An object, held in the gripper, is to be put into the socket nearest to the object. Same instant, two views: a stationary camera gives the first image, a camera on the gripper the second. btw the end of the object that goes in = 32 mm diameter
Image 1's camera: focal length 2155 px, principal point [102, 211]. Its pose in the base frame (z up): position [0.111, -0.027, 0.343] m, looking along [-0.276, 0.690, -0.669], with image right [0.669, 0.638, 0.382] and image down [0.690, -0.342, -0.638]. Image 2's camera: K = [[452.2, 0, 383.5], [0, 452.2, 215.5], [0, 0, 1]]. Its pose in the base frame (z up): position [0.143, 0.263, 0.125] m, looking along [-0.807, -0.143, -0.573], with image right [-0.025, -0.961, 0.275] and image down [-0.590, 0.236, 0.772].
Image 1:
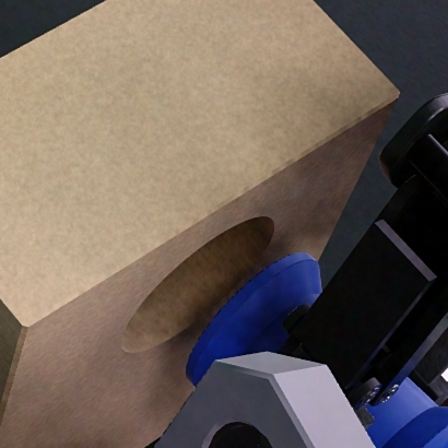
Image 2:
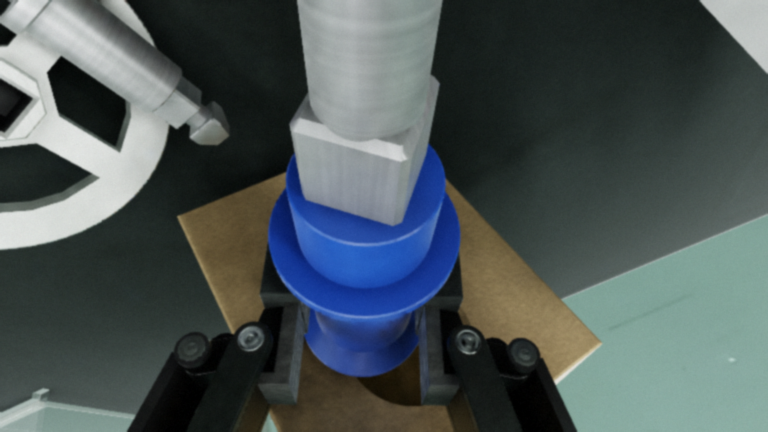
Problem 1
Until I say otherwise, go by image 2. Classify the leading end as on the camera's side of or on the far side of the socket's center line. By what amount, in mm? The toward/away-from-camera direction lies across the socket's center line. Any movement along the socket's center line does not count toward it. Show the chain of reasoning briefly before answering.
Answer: Image 2: leading end at [363, 314], socket at [409, 337]
Image 1: leading end at [248, 317], socket at [198, 285]
Let g be the gap along the axis, d the offset away from image 2's camera, and s the offset to the right in image 2
s ≈ -13.0 mm
In image 2 it looks 2.8 mm out along the axis: 0.39 g + 0.91 d + 0.12 s = 2.8
In image 1 it looks 10.3 mm out along the axis: 0.96 g + 0.1 d - 0.26 s = 10.3
Solving: g = 7.0 mm, d = 1.8 mm
Final answer: far side, 1.8 mm

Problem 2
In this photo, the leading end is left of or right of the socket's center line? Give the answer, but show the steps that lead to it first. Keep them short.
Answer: Leading end at [363, 314], socket at [409, 337]
Gap along the axis ≈ 7.1 mm
Pushed straight in, it lands at [363, 325]
Its miss has a component of 47.6 px left
Scale that way ≈ 3.67 px/mm
Offset = 47.6 / 3.67 = 13.0 mm
Final answer: left

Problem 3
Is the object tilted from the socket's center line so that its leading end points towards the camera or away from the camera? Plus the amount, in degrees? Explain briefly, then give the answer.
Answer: If it were straight, the object would be seen about 25° from end-on
It's seen about 20° from end-on
Its tail end leans 25 - 20 = 5° towards the camera, so its leading end points away from the camera
Final answer: away, 5 degrees

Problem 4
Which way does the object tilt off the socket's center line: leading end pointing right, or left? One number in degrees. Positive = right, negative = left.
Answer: -1
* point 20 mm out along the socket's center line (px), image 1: [270, 367]
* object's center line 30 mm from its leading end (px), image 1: [364, 429]
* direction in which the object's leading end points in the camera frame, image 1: [-0.67, -0.65, 0.37]
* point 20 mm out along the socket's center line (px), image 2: [417, 304]
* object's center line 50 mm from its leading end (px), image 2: [365, 210]
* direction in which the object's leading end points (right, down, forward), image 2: [-0.05, 0.53, 0.85]
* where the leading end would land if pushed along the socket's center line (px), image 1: [223, 288]
